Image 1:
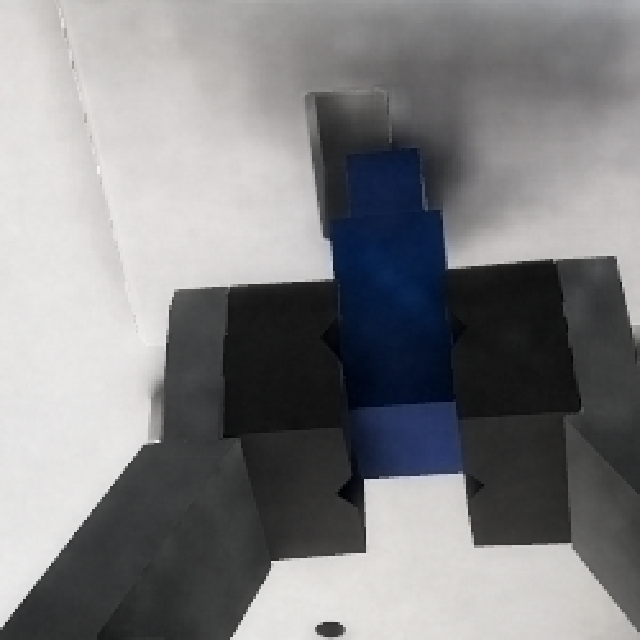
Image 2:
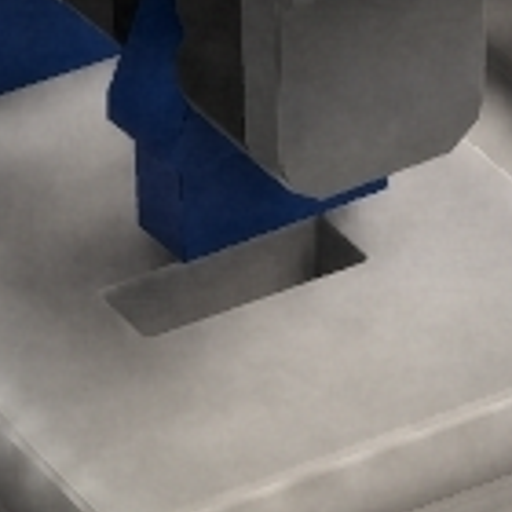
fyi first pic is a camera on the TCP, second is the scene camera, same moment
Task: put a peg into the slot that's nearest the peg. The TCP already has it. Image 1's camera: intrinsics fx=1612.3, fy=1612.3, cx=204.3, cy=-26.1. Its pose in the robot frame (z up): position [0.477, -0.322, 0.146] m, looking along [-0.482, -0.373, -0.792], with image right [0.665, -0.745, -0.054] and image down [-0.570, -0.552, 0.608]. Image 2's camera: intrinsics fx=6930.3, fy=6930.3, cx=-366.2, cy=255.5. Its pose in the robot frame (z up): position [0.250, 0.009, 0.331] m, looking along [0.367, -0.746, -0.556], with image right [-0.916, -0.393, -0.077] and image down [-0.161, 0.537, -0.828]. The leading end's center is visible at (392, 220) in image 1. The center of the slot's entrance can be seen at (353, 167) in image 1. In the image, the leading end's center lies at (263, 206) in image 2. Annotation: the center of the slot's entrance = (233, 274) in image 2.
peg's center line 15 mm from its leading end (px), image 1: (400, 344)
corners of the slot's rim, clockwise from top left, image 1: (303, 94), (385, 88), (400, 236), (323, 240)
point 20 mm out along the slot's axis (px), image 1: (358, 331)
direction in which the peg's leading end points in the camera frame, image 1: [0.04, -0.61, 0.79]
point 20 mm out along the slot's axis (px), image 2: (225, 51)
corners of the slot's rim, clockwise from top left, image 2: (96, 290), (317, 211), (369, 258), (146, 338)
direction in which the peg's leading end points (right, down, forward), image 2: [0.07, 0.83, 0.55]
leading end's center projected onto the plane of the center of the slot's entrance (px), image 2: (264, 235)
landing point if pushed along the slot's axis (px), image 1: (391, 200)
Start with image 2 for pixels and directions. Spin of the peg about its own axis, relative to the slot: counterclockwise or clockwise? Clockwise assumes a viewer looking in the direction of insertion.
counterclockwise
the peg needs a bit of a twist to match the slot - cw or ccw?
cw
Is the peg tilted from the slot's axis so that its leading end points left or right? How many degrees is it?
left, 0.1 degrees
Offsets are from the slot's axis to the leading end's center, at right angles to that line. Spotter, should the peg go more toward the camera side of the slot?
Yes
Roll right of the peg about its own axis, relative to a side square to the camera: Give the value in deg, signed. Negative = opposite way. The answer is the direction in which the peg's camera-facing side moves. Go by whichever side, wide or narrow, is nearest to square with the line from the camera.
31.8
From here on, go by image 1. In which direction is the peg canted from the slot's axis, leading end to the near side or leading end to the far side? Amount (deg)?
near side, 0.4 degrees
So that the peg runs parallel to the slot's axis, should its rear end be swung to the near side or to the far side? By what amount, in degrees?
near side, 0.4 degrees
